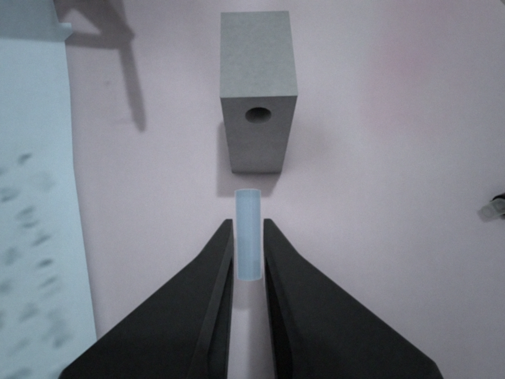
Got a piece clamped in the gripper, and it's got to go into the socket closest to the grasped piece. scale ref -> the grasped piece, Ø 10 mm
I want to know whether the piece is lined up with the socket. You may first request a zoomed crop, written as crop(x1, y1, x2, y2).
crop(120, 90, 390, 360)
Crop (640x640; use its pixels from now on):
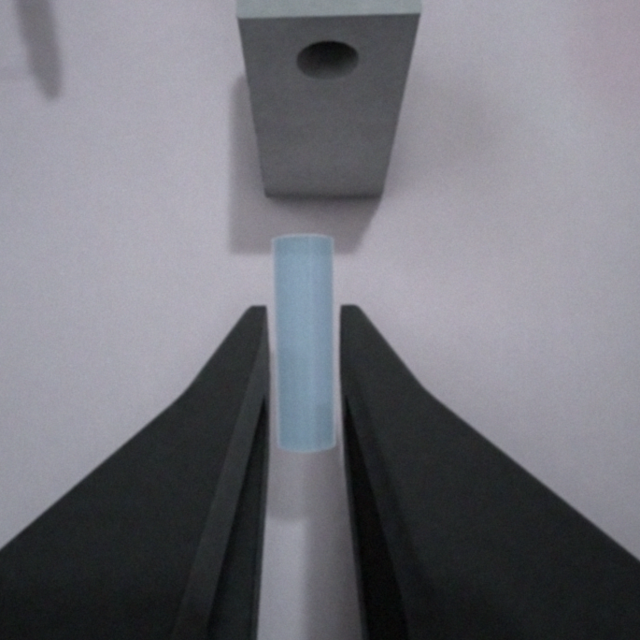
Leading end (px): x=302, y=235
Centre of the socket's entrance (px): x=327, y=60
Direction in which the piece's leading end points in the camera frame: [-0.02, -1.00, 0.09]
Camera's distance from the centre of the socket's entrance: 11.8 cm
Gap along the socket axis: 28 mm
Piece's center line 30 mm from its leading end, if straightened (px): x=307, y=424
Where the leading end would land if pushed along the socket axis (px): x=298, y=92

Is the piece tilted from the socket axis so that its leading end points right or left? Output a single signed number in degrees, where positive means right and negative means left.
1

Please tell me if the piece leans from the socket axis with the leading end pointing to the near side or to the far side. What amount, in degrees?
Near side, 17 deg

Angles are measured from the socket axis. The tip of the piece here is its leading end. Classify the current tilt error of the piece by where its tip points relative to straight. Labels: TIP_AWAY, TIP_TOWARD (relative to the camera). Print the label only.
TIP_TOWARD

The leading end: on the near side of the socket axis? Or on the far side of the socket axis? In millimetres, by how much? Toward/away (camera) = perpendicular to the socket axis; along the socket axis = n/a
Far side, 9 mm

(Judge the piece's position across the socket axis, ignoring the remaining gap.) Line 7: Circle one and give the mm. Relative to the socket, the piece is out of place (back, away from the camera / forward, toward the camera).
Back, away from the camera, 9 mm
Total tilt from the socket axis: 17 deg
